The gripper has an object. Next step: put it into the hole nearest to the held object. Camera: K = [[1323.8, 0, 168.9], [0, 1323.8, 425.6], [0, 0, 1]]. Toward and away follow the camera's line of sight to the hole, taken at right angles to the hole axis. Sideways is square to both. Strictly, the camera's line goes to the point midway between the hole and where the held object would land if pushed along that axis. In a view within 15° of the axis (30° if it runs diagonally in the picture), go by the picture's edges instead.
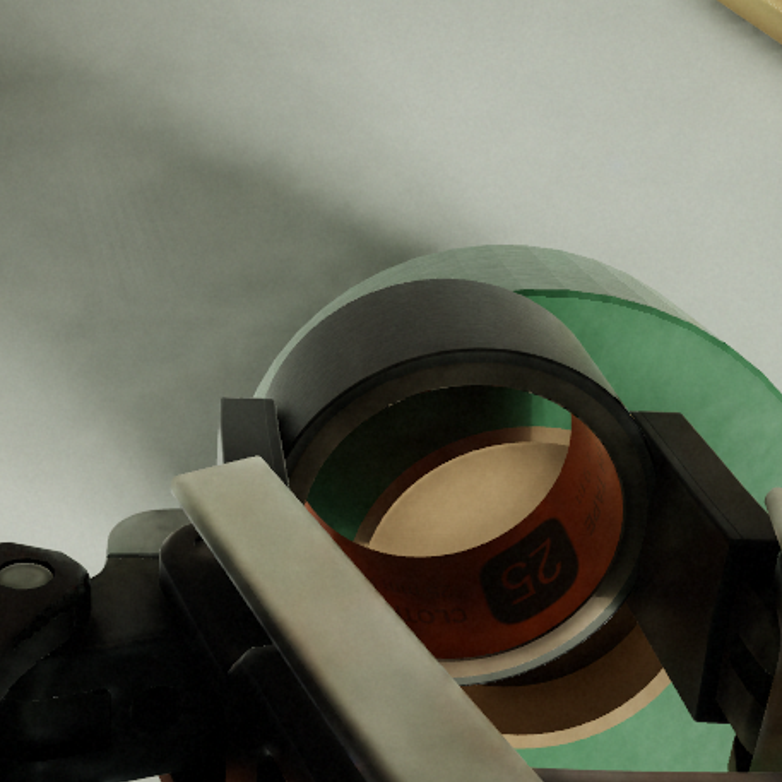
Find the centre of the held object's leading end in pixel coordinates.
(429, 438)
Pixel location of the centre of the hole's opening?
(523, 593)
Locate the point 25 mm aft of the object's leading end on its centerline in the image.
(463, 529)
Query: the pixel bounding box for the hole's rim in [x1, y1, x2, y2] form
[360, 442, 692, 734]
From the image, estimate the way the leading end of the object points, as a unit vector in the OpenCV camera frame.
[0.02, -0.42, 0.91]
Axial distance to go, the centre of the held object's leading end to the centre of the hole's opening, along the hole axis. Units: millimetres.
9 mm
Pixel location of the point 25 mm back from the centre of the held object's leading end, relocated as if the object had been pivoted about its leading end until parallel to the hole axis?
(448, 501)
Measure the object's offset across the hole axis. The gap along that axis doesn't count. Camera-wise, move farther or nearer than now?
Farther
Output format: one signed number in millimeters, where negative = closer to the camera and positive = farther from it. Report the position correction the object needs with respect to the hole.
30
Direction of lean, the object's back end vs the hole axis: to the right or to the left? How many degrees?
right, 1°
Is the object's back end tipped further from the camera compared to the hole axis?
yes
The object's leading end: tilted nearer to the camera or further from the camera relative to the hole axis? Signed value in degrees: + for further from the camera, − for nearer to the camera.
-9
